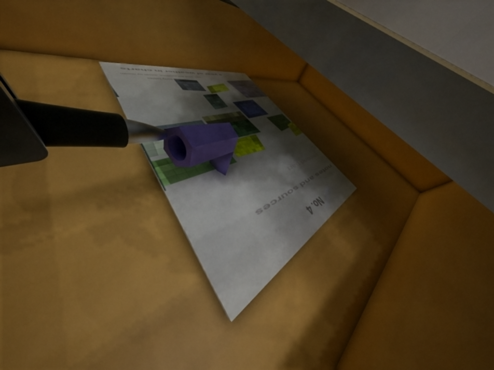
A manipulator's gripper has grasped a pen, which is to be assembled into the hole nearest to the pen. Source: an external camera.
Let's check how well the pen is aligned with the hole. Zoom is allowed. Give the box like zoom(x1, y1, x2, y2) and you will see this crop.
zoom(0, 10, 220, 230)
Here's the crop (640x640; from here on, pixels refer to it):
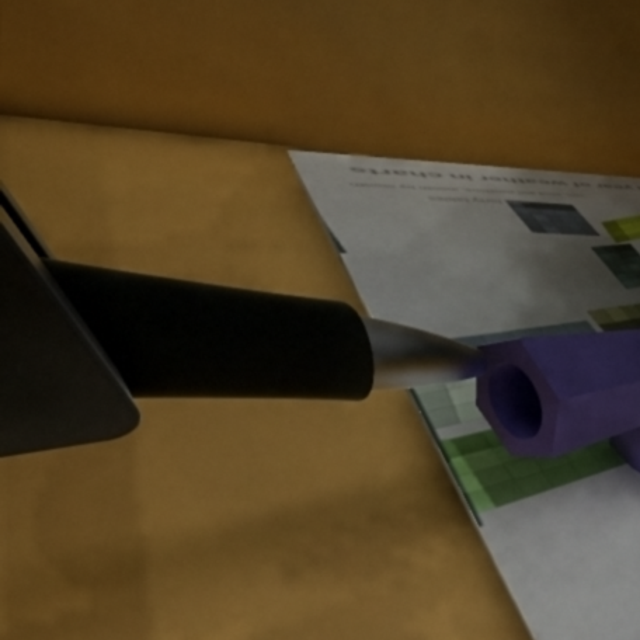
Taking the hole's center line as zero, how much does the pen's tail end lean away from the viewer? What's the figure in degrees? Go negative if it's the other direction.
1
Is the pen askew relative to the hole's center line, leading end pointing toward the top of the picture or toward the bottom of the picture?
Down
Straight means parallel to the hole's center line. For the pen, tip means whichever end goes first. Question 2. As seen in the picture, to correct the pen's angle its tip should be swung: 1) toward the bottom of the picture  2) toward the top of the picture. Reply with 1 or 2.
2
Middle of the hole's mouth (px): (514, 402)
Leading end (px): (481, 362)
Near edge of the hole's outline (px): (539, 399)
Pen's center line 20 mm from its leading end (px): (320, 350)
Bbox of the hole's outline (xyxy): [488, 362, 542, 439]
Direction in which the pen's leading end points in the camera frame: [0.51, -0.22, 0.83]
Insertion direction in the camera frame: [0.47, -0.38, 0.80]
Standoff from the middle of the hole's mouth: 3 mm
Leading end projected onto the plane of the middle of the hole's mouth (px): (500, 360)
